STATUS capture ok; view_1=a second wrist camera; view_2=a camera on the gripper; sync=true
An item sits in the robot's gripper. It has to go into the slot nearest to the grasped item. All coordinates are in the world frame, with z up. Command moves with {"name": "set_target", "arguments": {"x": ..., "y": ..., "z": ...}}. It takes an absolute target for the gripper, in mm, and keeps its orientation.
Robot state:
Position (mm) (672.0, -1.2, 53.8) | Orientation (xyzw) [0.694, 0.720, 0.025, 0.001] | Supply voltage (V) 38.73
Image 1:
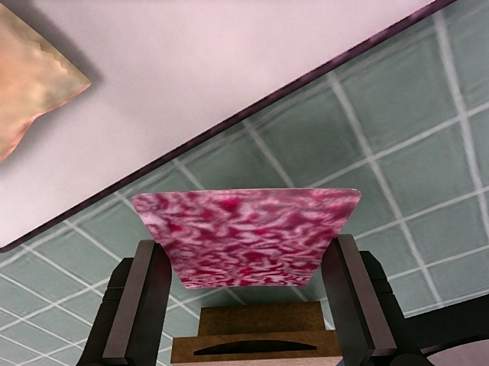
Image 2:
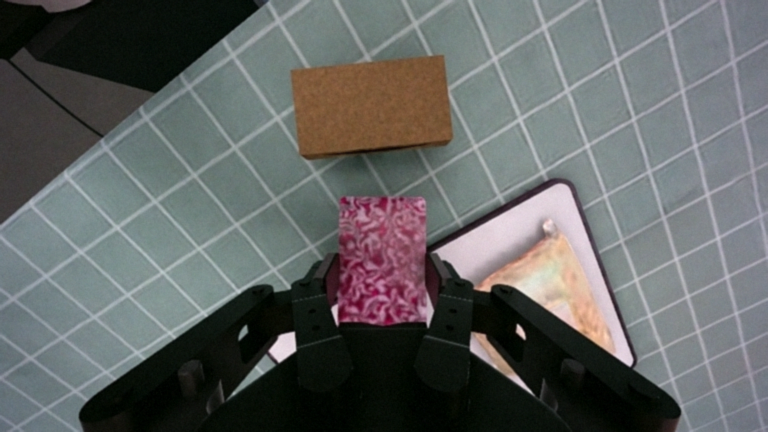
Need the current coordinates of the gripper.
(672.0, -1.2, 53.8)
